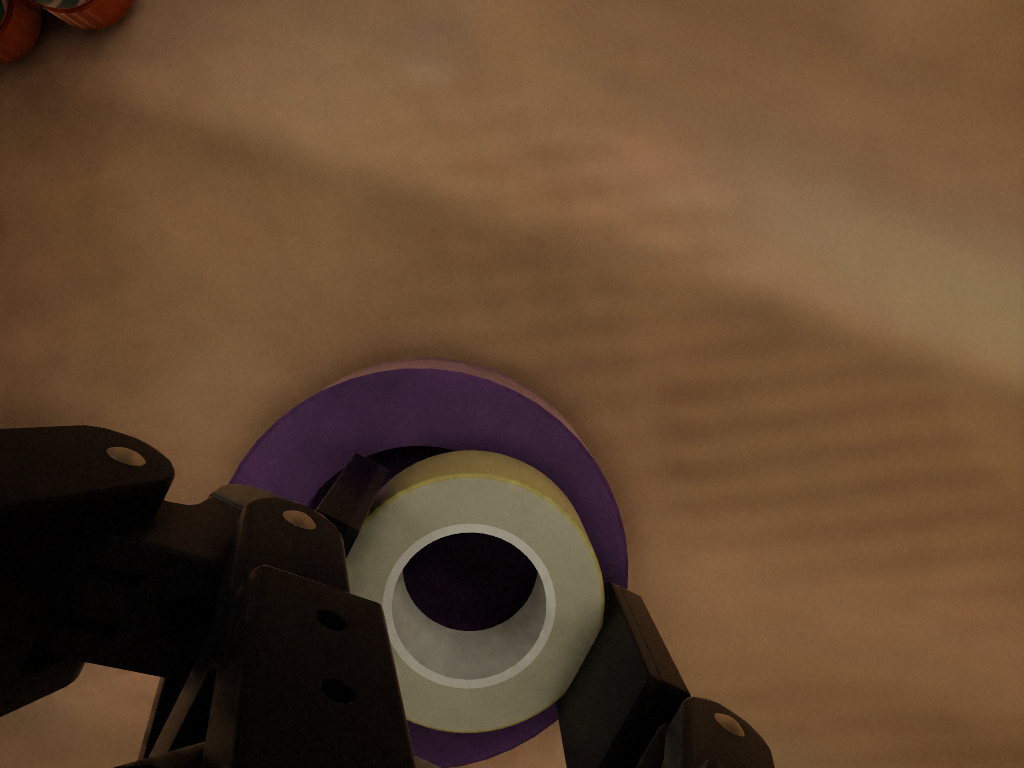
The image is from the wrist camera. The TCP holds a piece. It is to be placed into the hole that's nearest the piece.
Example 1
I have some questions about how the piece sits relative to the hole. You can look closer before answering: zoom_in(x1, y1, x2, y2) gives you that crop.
zoom_in(180, 198, 750, 768)
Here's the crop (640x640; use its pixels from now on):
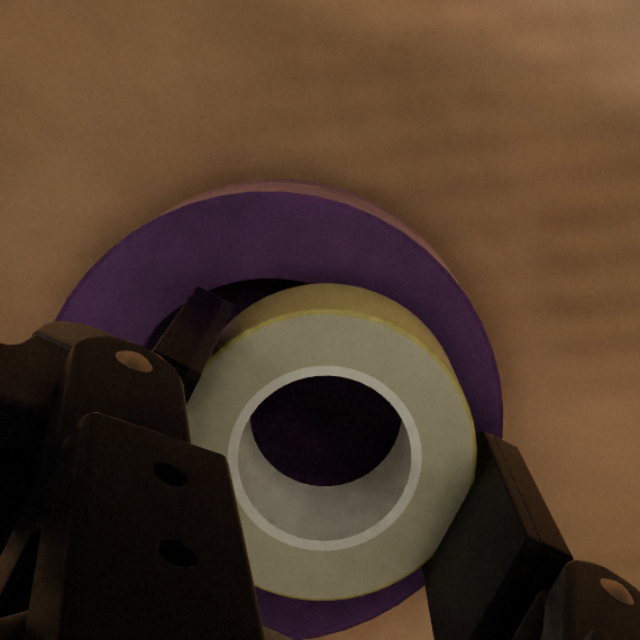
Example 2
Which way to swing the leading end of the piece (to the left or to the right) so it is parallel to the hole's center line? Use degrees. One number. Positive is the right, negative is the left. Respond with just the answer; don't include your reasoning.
+1
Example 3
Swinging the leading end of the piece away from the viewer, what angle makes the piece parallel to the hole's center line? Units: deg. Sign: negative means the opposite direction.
0
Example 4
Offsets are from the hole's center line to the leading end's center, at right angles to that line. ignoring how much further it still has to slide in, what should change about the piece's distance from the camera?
make it farther
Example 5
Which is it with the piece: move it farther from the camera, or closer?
Move it farther from the camera, 4 mm.
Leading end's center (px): (326, 414)
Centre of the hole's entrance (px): (270, 425)
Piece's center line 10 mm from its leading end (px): (325, 437)
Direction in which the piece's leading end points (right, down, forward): [-0.05, -0.13, 0.99]
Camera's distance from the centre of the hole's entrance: 15.0 cm
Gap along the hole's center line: 2 mm
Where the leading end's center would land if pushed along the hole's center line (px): (326, 410)
